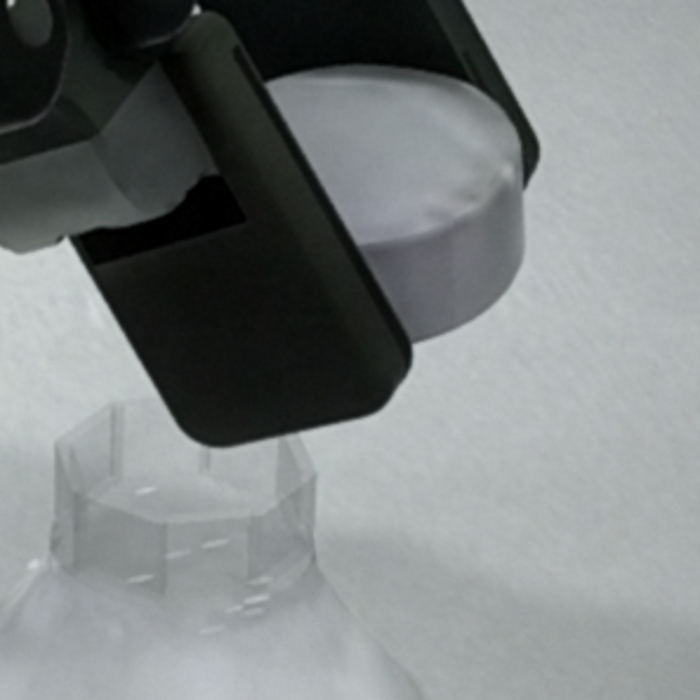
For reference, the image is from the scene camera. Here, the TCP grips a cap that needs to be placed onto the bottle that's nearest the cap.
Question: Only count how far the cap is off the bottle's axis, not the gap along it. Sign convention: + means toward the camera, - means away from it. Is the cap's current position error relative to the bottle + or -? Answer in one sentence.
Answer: The error is -.
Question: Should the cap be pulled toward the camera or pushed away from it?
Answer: pulled
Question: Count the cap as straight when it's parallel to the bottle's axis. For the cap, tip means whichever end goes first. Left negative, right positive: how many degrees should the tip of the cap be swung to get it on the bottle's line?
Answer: -6°
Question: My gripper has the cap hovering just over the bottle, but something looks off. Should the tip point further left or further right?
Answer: Further left.
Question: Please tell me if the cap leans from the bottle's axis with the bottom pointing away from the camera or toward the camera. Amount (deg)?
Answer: Away, 8°
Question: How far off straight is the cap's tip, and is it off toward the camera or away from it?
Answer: 8°, away from the camera
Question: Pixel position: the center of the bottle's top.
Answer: (184, 456)
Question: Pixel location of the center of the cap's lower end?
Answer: (358, 260)
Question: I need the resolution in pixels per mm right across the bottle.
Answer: 10.9
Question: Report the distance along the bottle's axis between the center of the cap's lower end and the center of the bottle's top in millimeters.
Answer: 19.3 mm
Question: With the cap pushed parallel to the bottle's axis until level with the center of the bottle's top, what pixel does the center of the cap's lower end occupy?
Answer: (348, 446)
